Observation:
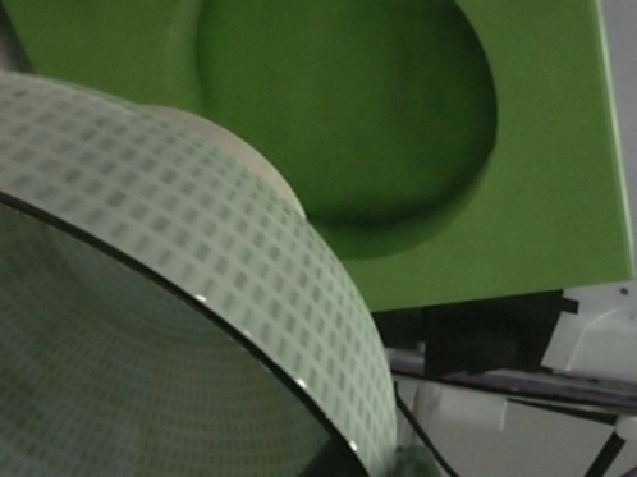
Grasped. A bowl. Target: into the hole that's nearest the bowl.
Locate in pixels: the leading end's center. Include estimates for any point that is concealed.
(192, 213)

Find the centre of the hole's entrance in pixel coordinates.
(329, 111)

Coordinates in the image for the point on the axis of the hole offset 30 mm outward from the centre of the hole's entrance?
(294, 160)

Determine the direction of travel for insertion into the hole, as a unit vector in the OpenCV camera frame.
[0.12, -0.58, 0.81]

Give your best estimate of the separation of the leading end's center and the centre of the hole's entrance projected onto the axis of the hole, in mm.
60 mm

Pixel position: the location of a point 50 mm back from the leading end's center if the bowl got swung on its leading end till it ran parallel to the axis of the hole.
(67, 364)

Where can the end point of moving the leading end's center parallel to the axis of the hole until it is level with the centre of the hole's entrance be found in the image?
(284, 102)

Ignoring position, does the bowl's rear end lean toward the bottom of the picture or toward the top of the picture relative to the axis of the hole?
down

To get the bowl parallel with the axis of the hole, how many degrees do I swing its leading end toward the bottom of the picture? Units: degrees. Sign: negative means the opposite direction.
13.1

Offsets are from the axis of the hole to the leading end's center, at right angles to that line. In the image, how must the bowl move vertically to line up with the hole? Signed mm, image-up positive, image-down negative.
-2 mm

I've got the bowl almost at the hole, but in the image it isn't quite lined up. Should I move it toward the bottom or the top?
bottom

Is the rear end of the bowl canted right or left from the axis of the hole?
left

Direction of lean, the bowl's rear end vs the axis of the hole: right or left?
left
